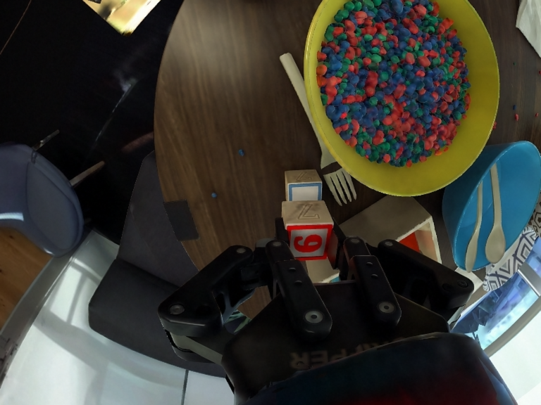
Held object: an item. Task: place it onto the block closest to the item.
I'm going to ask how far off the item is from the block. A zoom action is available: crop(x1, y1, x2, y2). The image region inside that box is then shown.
crop(250, 150, 370, 270)
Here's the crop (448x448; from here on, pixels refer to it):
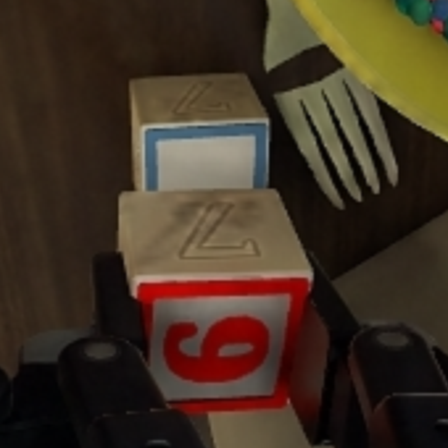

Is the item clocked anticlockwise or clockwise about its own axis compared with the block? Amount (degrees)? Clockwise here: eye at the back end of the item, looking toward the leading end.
Clockwise, 3°

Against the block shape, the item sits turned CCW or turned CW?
CW

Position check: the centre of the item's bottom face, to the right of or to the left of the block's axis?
Left

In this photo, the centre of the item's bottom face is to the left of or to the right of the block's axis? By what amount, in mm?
Left, 7 mm

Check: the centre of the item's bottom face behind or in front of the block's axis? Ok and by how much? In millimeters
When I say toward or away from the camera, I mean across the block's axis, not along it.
In front, 5 mm

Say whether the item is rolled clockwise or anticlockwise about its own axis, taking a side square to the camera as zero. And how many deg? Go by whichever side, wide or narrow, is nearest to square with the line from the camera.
Clockwise, 16°
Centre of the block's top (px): x=206, y=182
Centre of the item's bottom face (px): x=193, y=254
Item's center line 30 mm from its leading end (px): x=218, y=350
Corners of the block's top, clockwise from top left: x=143, y=130, x=268, y=122, x=263, y=230, x=146, y=239
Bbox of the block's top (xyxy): [143, 122, 268, 239]
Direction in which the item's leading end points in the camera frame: [-0.03, -0.49, 0.87]
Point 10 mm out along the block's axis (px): x=213, y=203
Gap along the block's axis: 35 mm
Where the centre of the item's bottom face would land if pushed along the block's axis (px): x=170, y=173
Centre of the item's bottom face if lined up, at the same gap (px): x=234, y=264
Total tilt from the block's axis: 0°
